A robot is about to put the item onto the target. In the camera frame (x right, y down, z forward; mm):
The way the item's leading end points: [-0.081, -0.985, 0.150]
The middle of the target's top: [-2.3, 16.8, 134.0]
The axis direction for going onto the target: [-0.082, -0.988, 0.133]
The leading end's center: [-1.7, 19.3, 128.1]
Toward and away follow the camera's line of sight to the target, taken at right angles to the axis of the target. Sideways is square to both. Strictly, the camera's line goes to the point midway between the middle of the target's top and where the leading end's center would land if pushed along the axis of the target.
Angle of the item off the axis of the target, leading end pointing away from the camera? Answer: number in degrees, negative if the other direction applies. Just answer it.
1
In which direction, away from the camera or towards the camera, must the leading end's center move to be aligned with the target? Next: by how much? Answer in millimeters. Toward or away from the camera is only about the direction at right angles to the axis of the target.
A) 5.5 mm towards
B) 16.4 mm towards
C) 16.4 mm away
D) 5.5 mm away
D
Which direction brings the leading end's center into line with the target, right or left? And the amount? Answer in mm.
left, 0.2 mm
